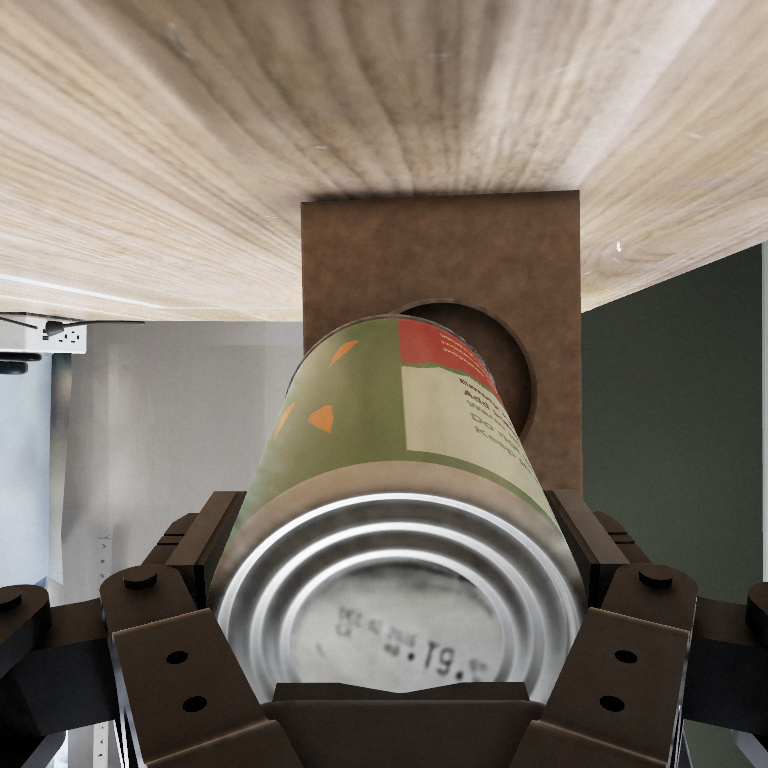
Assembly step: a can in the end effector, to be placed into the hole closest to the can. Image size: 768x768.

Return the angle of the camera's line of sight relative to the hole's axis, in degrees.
3°
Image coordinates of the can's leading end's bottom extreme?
(391, 514)
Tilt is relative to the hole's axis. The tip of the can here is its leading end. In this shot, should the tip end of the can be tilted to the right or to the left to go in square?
It should be tilted to the right.
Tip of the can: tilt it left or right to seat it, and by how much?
Right by 6°
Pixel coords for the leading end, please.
(392, 419)
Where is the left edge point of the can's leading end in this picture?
(284, 422)
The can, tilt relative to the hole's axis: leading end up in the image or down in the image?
up
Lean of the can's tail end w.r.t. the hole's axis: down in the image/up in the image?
down
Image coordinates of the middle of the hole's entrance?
(439, 393)
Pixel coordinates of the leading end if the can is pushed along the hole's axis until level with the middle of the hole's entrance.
(400, 412)
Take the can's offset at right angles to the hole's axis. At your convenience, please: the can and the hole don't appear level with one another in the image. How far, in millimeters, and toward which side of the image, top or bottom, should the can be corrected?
Toward the top, 6.6 mm
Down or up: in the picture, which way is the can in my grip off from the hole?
down
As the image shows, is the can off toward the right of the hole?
No
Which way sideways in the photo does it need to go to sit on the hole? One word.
right
